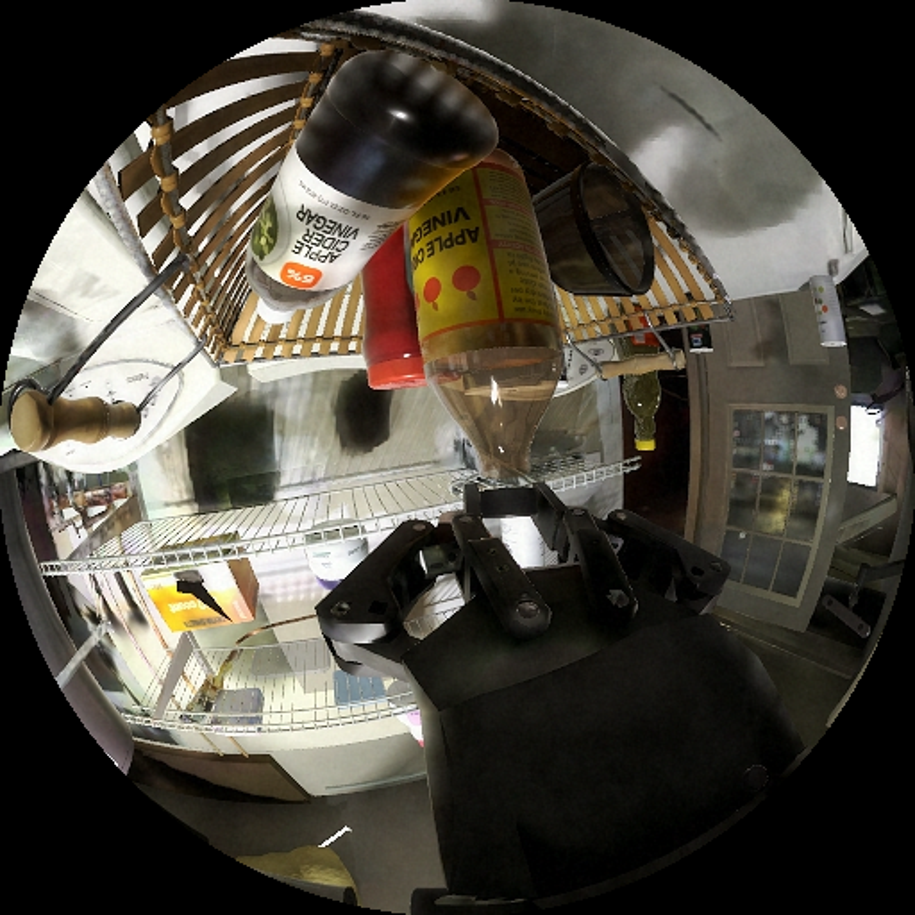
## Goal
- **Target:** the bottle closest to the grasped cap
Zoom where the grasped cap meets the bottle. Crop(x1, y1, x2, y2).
crop(420, 360, 600, 540)
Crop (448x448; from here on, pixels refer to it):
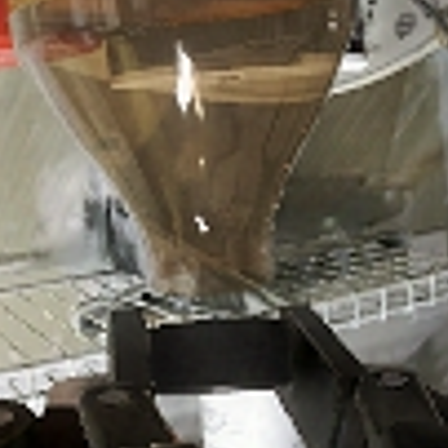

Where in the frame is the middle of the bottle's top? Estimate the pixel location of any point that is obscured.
(210, 281)

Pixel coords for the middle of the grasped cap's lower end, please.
(217, 324)

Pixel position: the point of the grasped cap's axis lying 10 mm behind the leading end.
(220, 373)

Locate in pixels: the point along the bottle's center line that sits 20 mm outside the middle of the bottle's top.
(216, 373)

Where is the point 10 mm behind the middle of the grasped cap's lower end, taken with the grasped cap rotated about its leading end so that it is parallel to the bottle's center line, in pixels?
(220, 371)

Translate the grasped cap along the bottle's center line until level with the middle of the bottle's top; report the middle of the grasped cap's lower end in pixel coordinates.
(214, 284)

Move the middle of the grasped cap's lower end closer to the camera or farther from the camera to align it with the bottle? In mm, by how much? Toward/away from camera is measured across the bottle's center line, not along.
Hard to tell from this view: probably between 11 mm closer and 7 mm farther. I'd look again from closer, or from another side.

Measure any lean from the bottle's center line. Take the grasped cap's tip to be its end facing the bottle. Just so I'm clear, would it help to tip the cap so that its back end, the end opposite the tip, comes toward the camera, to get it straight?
No

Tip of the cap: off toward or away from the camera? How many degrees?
Away, 20°

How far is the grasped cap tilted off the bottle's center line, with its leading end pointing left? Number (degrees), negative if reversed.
0
